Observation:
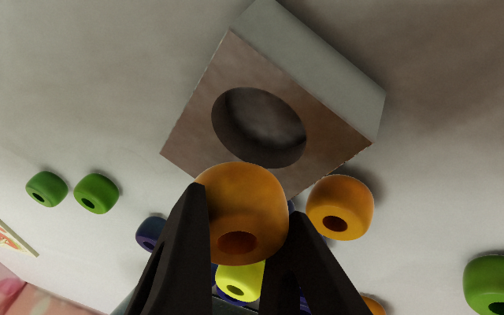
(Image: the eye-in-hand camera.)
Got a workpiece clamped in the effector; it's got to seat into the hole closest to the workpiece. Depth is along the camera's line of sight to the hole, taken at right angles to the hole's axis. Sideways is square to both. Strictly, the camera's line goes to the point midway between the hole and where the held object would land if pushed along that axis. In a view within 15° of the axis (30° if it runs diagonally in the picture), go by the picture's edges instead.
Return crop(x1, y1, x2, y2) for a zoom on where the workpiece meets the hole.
crop(100, 55, 360, 315)
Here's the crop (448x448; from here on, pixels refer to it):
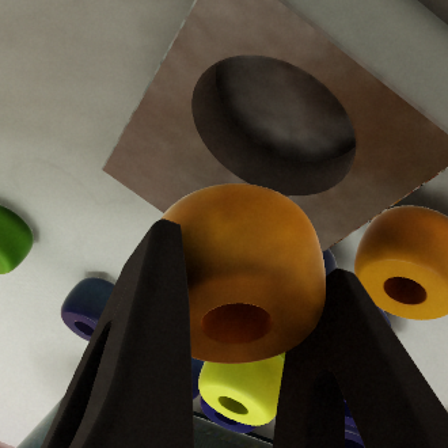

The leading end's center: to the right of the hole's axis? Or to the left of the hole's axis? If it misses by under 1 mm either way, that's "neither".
right

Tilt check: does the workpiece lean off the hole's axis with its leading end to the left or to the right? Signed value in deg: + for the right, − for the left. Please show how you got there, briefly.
Leading end at [233, 232]
10 mm back along its center line: [235, 278]
If it were straight, that would be at [208, 276]
The difference has a component of 24.0 px to the right
At about 6.22 px/mm, that's 24.0 / 6.22 = 3.9 mm
Its rear end leans asin(3.9 / 10) = 23° that way, so its leading end points to the left
Answer: -23

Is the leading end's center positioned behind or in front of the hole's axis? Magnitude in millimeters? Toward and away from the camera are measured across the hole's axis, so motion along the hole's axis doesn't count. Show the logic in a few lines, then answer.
Leading end at [233, 232], hole at [270, 131]
Gap along the axis ≈ 21.8 mm
Pushed straight in, it lands at [279, 152]
Its miss has a component of 13.2 px away from the viewer
Scale that way ≈ 3.59 px/mm
Offset = 13.2 / 3.59 = 3.7 mm
Answer: behind, 3.7 mm

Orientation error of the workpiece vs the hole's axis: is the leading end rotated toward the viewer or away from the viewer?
away

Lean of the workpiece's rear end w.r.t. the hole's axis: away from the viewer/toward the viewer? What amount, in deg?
toward, 12°
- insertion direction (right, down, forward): [0.38, -0.66, 0.65]
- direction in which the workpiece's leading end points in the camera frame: [-0.06, -0.68, 0.73]
